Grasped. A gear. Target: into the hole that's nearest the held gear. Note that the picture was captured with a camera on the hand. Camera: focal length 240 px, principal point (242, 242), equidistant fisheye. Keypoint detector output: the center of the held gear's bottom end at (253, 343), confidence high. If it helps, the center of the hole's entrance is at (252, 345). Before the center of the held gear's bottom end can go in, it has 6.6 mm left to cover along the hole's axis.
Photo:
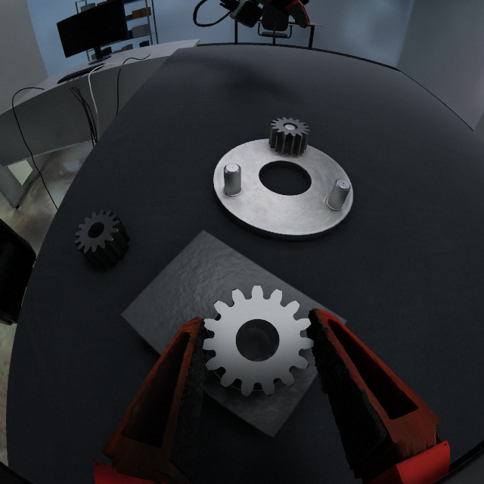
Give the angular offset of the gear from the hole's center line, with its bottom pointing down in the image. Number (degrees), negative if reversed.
-6.3

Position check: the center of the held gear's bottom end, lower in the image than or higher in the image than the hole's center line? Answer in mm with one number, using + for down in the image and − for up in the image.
0.3
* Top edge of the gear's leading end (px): (253, 299)
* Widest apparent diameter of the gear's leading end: 91 px
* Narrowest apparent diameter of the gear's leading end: 88 px
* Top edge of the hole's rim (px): (251, 301)
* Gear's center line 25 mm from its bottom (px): (257, 340)
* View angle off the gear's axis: 4.5 degrees
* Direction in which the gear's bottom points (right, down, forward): [-0.01, 0.46, 0.89]
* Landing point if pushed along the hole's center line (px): (252, 345)
